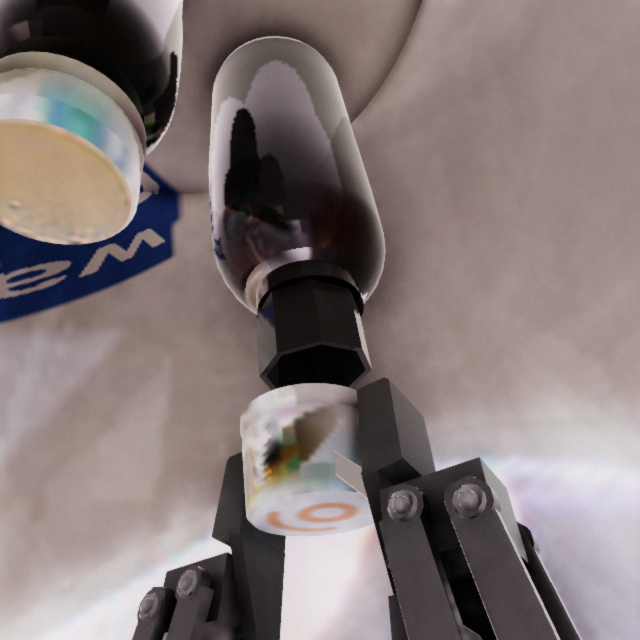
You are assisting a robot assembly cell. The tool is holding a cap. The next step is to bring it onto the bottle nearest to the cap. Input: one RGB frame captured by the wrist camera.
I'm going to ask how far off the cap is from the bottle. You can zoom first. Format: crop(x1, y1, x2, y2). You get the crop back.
crop(180, 290, 450, 560)
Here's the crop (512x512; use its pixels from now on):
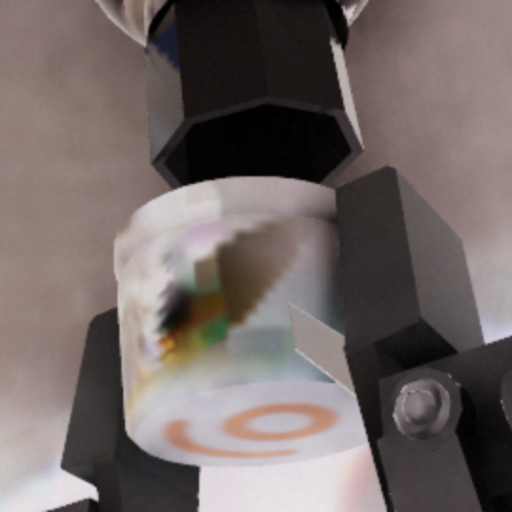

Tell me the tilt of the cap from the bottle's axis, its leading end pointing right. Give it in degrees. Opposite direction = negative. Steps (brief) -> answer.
Leading end at x=248, y=246
20 mm back along its center line: x=264, y=417
If it were straight, that would be at x=270, y=419
The difference has a component of 5.8 px left
At about 9.53 px/mm, that's 5.8 / 9.53 = 0.6 mm
Its rear end leans asin(0.6 / 20) = 2° that way, so its leading end points right
Final answer: 2

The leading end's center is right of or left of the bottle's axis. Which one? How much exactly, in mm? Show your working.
Leading end at x=248, y=246, bottle at x=258, y=157
Gap along the axis ≈ 10.5 mm
Pushed straight on, it lands at x=238, y=168
Its miss has a component of 20.9 px left
Scale that way ≈ 8.06 px/mm
Offset = 20.9 / 8.06 = 2.6 mm
Final answer: Left, 2.6 mm

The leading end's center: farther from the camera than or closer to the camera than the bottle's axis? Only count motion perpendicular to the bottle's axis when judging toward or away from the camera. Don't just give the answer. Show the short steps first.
Leading end at x=248, y=246, bottle at x=258, y=157
Gap along the axis ≈ 10.5 mm
Pushed straight on, it lands at x=238, y=168
Its miss has a component of 8.2 px farther from the camera
Scale that way ≈ 4.06 px/mm
Offset = 8.2 / 4.06 = 2.0 mm
Final answer: Farther

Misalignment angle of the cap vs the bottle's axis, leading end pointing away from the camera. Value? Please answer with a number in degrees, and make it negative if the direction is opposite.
3
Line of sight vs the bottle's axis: 60°
